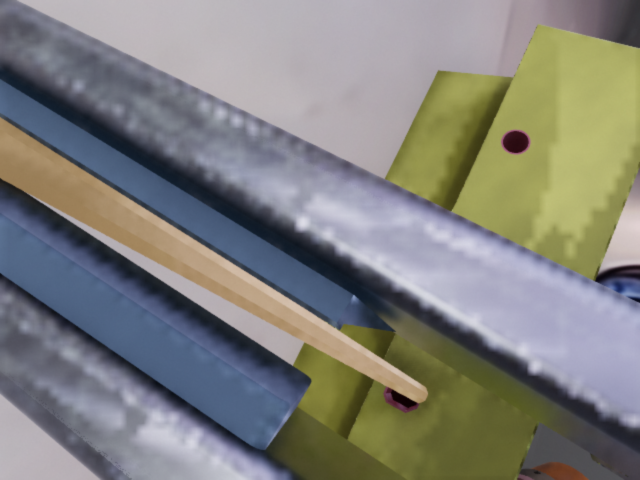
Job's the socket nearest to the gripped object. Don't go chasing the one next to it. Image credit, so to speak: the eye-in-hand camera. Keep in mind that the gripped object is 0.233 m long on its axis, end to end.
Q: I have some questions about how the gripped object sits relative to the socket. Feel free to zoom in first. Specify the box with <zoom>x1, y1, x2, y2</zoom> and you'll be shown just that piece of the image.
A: <zoom>360, 350, 470, 460</zoom>
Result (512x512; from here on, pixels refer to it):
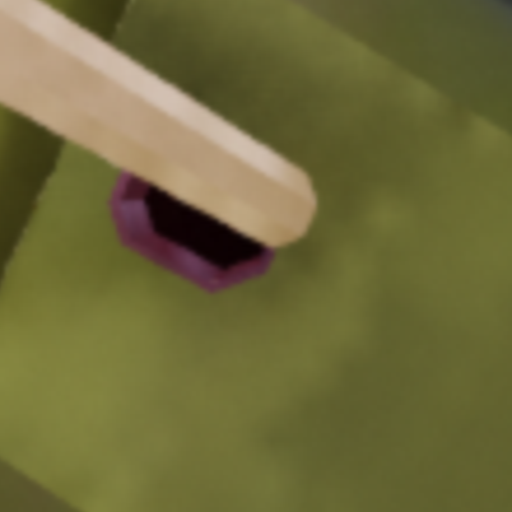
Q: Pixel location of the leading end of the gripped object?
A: [269, 201]
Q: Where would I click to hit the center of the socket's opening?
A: [200, 204]
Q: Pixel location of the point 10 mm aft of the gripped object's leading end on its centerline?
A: [182, 149]
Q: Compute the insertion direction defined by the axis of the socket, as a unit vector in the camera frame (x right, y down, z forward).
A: [0.21, 0.29, 0.94]
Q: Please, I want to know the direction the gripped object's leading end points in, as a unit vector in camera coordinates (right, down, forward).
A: [0.58, 0.47, 0.67]
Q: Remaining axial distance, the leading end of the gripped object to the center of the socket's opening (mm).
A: Can't tell exactly from nearly end-on: roughly 0 to 6 mm. A side view would settle it.
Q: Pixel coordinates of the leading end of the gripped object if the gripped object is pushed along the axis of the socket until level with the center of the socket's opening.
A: [270, 200]
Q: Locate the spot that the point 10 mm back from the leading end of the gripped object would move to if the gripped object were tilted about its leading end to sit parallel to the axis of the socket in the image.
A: [265, 202]
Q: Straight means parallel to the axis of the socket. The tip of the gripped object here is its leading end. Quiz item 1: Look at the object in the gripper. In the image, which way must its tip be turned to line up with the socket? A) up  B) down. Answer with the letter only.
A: A
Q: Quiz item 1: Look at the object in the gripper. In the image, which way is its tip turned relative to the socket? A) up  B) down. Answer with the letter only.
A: B
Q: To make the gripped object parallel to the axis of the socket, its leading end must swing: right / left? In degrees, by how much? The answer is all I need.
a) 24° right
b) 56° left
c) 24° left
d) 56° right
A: c
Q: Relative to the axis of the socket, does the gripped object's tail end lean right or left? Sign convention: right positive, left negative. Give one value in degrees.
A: -24
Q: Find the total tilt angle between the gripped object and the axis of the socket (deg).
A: 29
